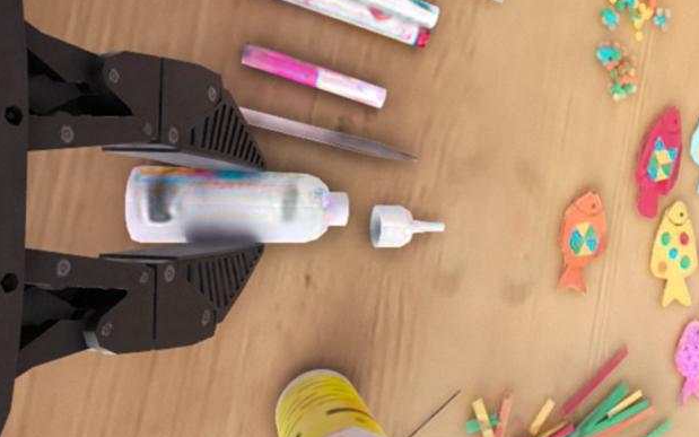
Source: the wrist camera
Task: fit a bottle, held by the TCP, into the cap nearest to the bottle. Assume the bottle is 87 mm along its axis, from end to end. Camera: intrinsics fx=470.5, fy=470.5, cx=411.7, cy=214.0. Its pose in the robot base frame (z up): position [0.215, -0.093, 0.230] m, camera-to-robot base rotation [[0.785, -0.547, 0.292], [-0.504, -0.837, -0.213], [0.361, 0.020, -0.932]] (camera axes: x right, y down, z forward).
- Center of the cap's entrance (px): (375, 226)
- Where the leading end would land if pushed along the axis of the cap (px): (375, 210)
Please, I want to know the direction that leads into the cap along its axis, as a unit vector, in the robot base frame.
[0.82, -0.57, 0.00]
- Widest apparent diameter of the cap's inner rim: 35 px
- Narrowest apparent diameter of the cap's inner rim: 10 px
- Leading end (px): (344, 209)
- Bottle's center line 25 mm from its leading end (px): (289, 207)
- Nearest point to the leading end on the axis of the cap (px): (345, 225)
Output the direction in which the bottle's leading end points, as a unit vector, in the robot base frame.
[0.83, -0.56, -0.01]
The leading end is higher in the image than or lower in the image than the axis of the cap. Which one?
Higher
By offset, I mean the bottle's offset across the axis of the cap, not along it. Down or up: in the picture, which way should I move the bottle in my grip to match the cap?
down
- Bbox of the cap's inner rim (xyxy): [370, 208, 381, 243]
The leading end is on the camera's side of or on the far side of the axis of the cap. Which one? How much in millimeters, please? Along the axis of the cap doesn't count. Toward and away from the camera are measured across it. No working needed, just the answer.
2 mm to the far side
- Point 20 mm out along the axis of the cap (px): (334, 225)
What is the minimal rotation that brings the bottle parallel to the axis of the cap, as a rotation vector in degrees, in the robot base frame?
[0, 0, 0]
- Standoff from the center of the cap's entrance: 15 mm
